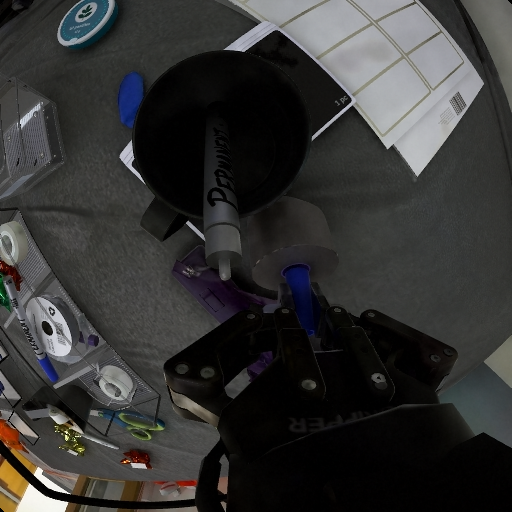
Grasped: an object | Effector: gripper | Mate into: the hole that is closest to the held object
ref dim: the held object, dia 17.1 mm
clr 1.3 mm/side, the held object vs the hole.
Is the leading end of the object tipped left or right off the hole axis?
Right
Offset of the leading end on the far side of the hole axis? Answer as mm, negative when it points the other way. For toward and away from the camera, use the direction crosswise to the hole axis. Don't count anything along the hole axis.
-0.1
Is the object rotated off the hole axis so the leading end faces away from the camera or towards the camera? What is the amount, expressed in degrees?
4° away
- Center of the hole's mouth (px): (295, 271)
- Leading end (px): (296, 273)
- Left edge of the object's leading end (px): (285, 275)
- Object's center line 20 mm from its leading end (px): (299, 298)
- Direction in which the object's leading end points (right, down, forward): [-0.01, -0.80, 0.60]
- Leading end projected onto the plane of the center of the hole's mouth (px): (296, 271)
